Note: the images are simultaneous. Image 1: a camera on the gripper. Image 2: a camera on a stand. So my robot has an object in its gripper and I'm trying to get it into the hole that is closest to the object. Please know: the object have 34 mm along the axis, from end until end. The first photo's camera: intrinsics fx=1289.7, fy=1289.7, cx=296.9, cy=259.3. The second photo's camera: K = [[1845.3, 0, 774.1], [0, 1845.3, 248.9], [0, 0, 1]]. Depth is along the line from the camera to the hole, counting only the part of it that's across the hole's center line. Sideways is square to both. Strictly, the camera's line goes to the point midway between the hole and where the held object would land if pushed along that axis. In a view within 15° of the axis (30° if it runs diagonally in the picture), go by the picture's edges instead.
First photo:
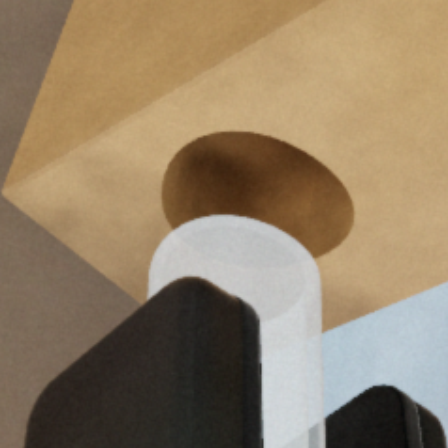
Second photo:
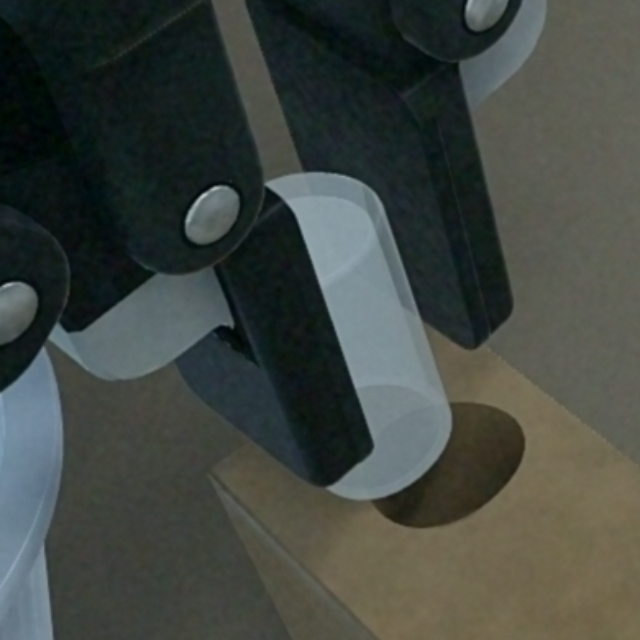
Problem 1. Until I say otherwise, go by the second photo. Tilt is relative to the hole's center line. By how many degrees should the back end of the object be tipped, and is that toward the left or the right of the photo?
1.8°, toward the left.
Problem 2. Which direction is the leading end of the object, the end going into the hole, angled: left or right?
left
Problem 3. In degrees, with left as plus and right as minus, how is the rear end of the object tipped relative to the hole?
-1.8°
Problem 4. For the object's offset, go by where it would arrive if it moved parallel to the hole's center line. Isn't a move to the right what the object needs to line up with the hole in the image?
Yes
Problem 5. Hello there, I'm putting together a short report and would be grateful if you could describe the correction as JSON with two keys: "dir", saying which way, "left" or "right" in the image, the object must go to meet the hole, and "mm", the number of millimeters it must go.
{"dir": "right", "mm": 5}
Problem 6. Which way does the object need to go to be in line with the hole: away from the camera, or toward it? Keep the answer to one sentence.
It needs to go toward the camera.
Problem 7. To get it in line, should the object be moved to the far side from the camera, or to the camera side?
To the camera side, 4 mm.
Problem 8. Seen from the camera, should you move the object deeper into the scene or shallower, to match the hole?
Shallower
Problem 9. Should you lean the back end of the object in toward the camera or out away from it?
away
